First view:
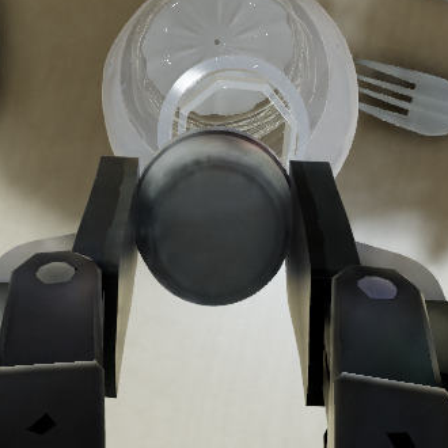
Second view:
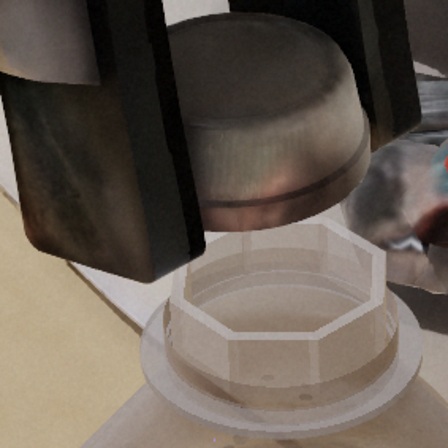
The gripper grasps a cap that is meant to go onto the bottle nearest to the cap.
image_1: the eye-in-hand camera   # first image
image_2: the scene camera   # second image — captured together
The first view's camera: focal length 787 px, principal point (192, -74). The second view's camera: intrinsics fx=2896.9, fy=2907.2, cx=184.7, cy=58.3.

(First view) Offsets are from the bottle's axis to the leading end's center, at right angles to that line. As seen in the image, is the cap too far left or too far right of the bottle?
Too far left
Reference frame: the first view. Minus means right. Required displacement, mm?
-4.6 mm
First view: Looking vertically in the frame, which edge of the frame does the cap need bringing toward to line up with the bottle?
The top edge
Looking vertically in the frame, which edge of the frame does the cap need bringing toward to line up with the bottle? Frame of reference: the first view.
The top edge
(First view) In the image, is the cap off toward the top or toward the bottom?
Bottom
